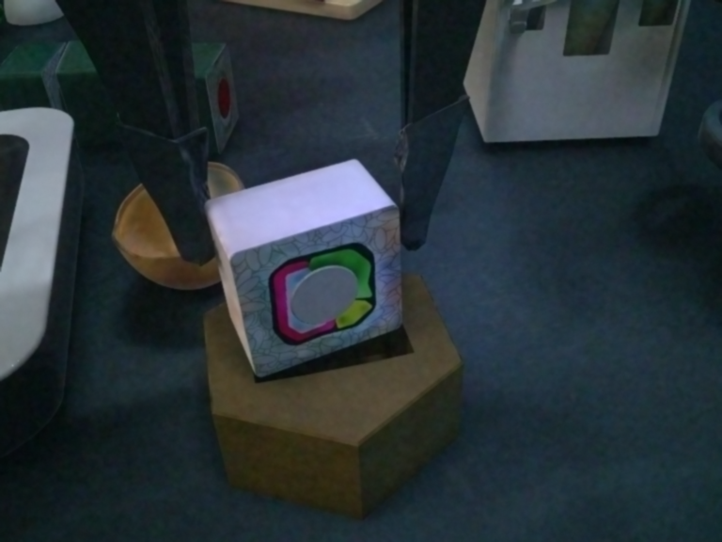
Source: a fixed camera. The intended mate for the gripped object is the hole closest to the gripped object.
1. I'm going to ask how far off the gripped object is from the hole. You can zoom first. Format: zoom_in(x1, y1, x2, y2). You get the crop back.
zoom_in(140, 90, 510, 460)
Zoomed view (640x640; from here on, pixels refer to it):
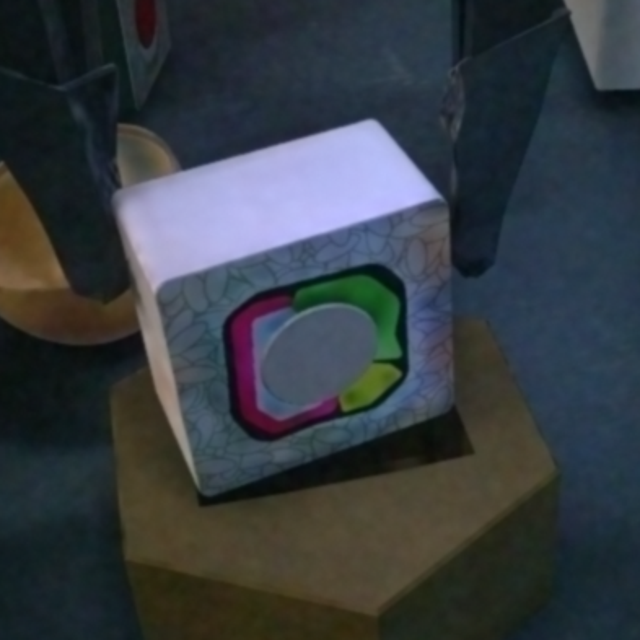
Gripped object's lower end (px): (304,404)
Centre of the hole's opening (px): (323,424)
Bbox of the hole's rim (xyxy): [181, 350, 476, 509]
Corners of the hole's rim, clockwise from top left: (181,395), (432,350), (476,456), (199,509)
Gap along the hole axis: 4 mm
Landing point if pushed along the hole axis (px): (306,426)

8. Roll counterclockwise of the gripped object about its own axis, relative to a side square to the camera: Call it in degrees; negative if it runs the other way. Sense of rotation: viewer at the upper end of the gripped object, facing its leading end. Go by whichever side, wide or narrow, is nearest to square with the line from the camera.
+15.4

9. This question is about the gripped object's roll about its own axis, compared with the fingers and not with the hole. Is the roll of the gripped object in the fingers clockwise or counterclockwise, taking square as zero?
Counterclockwise

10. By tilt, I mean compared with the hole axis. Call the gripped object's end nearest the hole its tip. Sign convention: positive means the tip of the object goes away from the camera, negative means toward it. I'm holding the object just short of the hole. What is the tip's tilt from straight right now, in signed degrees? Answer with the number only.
1.9

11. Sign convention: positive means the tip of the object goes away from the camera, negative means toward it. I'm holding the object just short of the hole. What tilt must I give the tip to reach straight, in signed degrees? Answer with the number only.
-1.9

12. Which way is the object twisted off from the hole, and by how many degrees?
Counterclockwise, 10.3°

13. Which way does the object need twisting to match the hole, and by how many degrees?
Clockwise, 10.3°

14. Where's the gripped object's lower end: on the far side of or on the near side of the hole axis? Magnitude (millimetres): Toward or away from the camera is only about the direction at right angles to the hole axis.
0 mm
